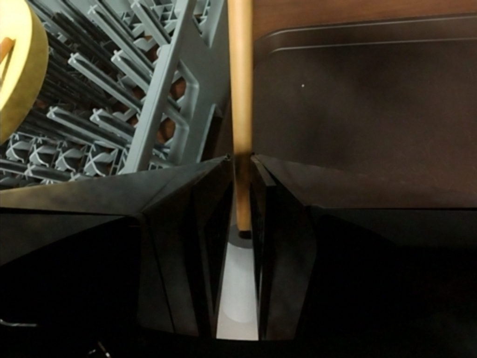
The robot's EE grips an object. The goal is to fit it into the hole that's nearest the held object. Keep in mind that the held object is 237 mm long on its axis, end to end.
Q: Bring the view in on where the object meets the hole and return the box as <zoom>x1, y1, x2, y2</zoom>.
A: <zoom>190, 150, 310, 270</zoom>
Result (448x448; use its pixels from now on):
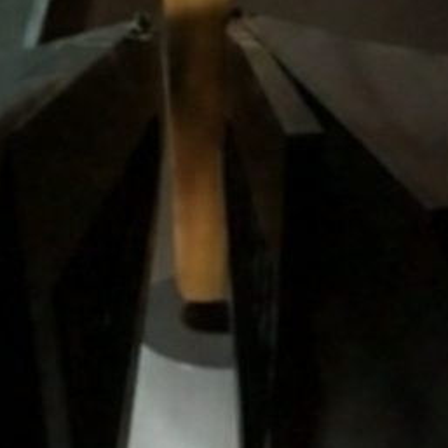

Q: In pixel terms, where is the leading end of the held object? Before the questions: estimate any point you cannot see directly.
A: (202, 287)

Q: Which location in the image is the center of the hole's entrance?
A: (213, 316)

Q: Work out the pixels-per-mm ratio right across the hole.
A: 6.4

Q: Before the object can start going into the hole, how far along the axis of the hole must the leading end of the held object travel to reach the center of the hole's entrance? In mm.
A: 10.2 mm

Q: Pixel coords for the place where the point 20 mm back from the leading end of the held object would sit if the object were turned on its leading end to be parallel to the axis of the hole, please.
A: (210, 155)

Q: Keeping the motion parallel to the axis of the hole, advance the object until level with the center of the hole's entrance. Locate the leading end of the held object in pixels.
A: (199, 349)

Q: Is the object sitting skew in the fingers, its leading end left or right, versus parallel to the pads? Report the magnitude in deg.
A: Right, 1 degree

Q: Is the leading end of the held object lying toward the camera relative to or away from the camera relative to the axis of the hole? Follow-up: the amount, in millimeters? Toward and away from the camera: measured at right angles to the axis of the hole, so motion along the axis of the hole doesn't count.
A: Toward, 9.0 mm

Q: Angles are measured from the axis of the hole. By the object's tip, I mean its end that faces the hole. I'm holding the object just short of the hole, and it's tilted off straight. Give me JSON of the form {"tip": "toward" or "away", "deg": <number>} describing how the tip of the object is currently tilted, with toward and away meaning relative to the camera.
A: {"tip": "away", "deg": 15}

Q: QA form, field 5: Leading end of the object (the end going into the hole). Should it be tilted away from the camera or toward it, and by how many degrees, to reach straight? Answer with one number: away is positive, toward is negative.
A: -15°

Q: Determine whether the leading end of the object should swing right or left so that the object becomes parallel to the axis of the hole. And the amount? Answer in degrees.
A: Left, 3 degrees

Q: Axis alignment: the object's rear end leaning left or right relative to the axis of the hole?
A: Left
